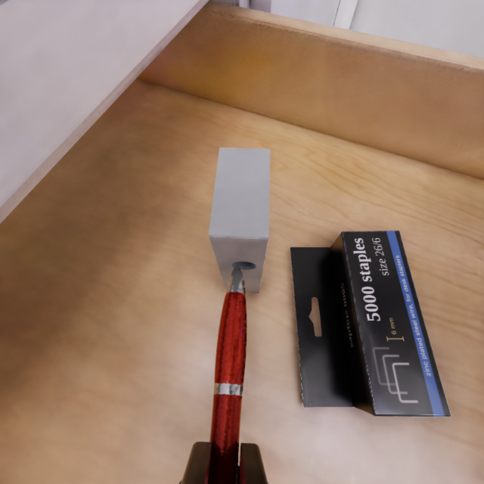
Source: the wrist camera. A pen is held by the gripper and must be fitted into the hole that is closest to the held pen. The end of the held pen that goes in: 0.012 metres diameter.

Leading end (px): (237, 268)
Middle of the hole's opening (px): (244, 265)
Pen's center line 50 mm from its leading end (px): (229, 376)
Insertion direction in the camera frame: [0.06, -0.91, 0.41]
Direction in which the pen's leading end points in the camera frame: [0.06, -0.83, 0.55]
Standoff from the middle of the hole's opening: 3 mm
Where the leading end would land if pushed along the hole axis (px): (237, 263)
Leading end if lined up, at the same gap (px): (243, 270)
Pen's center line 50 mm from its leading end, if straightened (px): (229, 377)
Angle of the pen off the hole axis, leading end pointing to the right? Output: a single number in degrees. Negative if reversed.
0
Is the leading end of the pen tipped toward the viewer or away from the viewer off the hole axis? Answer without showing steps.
Away
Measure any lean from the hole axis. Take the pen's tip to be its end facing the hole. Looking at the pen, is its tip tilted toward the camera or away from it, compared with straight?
away
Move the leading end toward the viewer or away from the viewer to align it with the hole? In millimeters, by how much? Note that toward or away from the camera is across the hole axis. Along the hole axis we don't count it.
Away, 3 mm
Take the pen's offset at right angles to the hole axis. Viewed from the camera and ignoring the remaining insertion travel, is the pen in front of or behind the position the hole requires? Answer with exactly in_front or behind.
in_front
